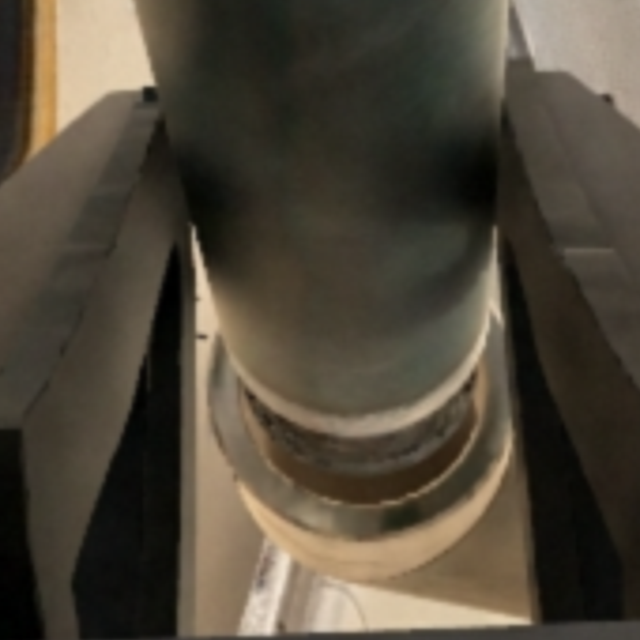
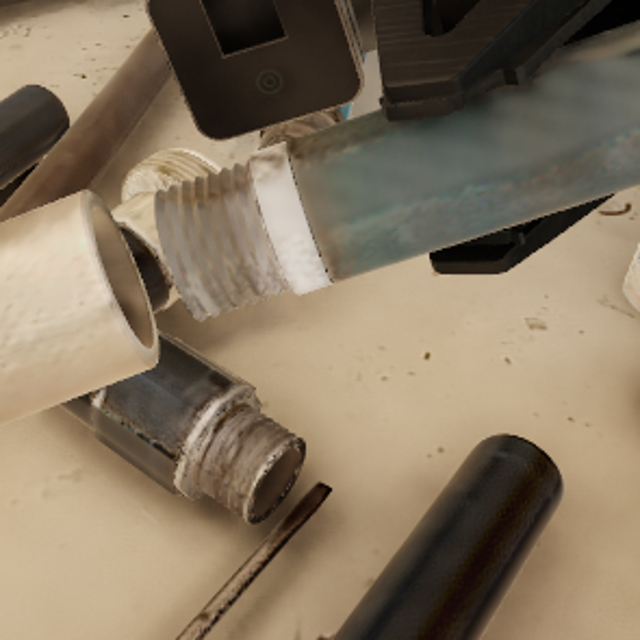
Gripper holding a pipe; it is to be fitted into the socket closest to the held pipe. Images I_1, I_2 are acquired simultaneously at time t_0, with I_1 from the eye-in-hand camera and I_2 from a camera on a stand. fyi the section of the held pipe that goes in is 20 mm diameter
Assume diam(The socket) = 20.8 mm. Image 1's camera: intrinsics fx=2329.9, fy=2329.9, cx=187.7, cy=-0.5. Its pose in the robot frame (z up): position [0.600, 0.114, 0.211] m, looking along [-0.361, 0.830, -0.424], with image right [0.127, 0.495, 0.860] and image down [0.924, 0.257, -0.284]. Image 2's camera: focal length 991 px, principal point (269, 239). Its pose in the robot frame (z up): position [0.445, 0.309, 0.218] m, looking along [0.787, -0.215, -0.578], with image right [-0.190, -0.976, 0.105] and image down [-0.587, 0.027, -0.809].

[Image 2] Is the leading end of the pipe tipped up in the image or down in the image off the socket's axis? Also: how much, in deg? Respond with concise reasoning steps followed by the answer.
Leading end at (179, 255)
50 mm back along its center line: (517, 143)
If it were straight, that would be at (506, 129)
The difference has a component of 17.0 px down in the image
At about 7.17 px/mm, that's 17.0 / 7.17 = 2.4 mm
Its tail end leans asin(2.4 / 50) = 3° that way, so its leading end points up in the image
Answer: Up, 3 degrees
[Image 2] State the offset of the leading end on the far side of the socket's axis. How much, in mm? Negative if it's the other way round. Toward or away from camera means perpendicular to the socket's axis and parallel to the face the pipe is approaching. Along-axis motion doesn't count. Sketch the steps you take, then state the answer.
Leading end at (179, 255), socket at (123, 277)
Gap along the axis ≈ 8.7 mm
Pushed straight in, it lands at (123, 277)
Its miss has a component of 0.1 px closer to the camera
Scale that way ≈ 1.34 px/mm
Offset = 0.1 / 1.34 = 0.1 mm
Answer: -0.1
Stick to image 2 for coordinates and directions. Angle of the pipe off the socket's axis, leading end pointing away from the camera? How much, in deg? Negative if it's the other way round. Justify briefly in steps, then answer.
Leading end at (179, 255)
50 mm back along its center line: (517, 143)
If it were straight, that would be at (506, 129)
The difference has a component of 6.6 px closer to the camera
At about 1.6 px/mm, that's 6.6 / 1.6 = 4.1 mm
Its tail end leans asin(4.1 / 50) = 5° that way, so its leading end points farther from the camera
Answer: +5
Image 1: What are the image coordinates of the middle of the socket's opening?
(361, 381)
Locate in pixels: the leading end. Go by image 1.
(359, 360)
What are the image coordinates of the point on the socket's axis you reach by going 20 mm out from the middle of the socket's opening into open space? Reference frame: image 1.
(355, 331)
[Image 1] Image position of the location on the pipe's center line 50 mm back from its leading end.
(335, 128)
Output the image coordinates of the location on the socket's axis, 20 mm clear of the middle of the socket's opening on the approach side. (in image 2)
(252, 227)
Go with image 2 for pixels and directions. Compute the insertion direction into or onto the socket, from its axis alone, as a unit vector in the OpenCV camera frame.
[-0.93, 0.36, 0.04]
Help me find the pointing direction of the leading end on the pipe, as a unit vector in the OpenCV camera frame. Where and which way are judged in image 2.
[-0.94, 0.31, 0.12]
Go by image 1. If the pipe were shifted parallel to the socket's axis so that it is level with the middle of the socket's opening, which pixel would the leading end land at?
(361, 380)
